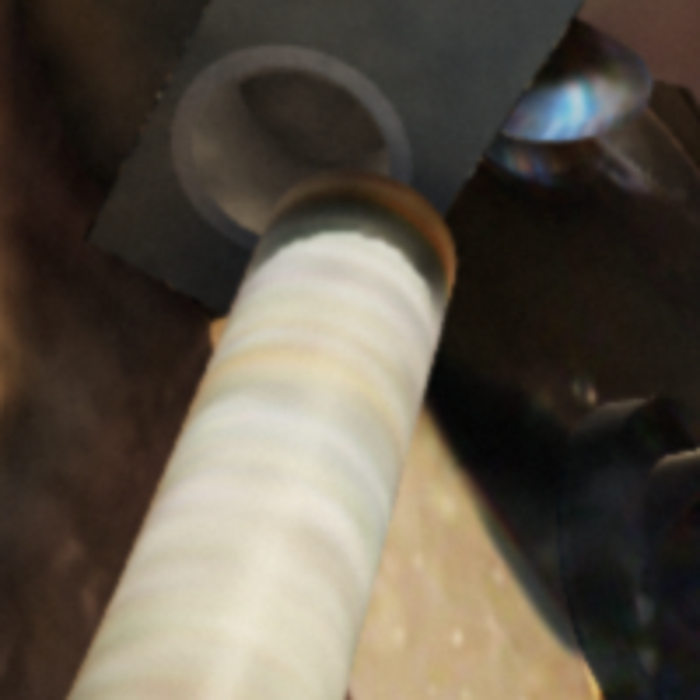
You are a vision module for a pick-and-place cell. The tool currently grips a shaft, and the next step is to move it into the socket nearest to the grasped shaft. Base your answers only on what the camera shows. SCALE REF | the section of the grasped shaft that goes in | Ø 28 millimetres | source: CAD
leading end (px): (360, 251)
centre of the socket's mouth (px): (290, 156)
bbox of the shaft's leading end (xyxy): [265, 166, 456, 332]
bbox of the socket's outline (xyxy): [192, 66, 389, 243]
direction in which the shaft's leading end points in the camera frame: [0.20, -0.48, 0.86]
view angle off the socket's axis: 32°
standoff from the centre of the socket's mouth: 1.3 mm
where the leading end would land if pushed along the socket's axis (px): (361, 246)

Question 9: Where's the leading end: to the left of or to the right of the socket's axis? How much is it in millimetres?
right, 14.5 mm

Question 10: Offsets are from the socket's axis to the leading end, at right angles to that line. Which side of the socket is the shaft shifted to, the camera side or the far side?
The far side, 9.3 mm.

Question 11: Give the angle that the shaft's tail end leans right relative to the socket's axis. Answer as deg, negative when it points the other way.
1

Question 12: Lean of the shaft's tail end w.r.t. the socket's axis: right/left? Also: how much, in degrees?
right, 1°
